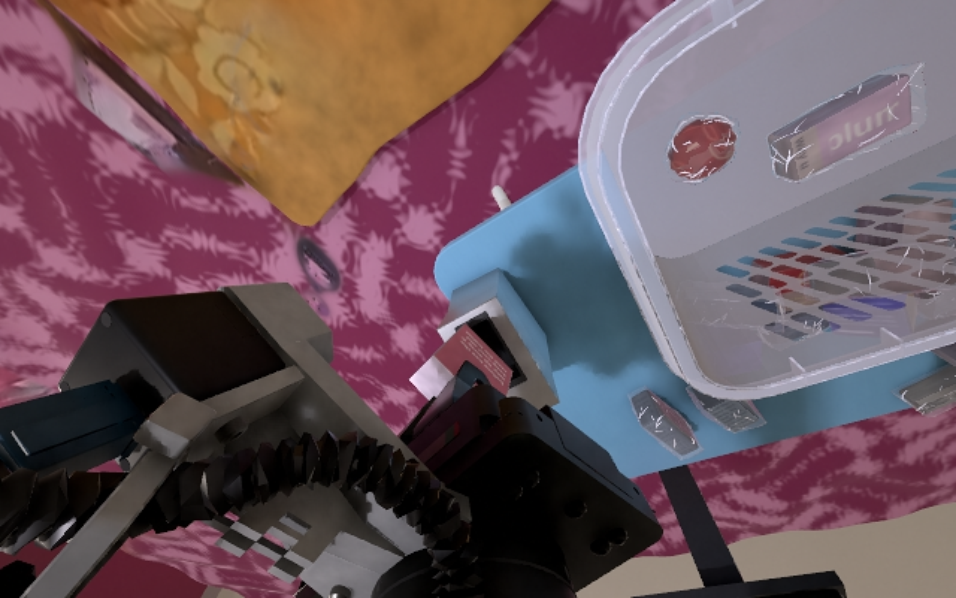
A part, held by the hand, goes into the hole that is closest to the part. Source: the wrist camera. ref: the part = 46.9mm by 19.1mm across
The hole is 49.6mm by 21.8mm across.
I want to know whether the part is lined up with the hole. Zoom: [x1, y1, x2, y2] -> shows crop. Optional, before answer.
[400, 270, 560, 430]
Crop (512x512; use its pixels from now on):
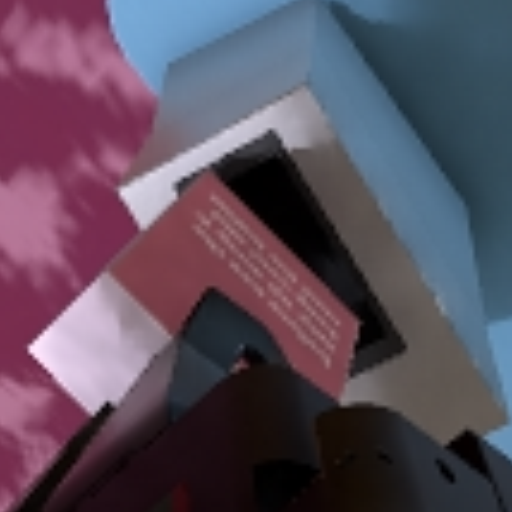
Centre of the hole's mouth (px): (291, 268)
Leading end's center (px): (253, 273)
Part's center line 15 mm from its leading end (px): (240, 296)
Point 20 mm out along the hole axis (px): (286, 306)
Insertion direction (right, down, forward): [0.09, -0.24, 0.97]
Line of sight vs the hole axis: 23°

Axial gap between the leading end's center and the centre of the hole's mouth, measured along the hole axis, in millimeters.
Can't tell exactly at this size: about 1 to 27 mm. A closer look would settle it.
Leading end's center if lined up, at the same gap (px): (289, 284)
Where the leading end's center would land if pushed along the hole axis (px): (257, 257)

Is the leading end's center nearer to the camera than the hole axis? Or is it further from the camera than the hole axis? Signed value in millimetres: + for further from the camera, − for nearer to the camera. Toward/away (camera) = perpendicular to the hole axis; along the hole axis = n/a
-1.2

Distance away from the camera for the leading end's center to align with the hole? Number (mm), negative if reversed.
1.2

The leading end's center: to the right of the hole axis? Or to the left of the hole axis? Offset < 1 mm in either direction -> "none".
Left

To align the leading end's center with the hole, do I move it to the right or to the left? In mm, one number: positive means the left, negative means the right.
-8.1

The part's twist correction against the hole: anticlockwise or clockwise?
The twist correction is clockwise.

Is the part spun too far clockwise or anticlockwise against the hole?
anticlockwise

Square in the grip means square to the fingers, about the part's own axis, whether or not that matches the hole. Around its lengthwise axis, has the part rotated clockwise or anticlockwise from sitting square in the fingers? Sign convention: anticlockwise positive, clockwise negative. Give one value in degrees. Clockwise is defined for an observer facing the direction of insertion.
0
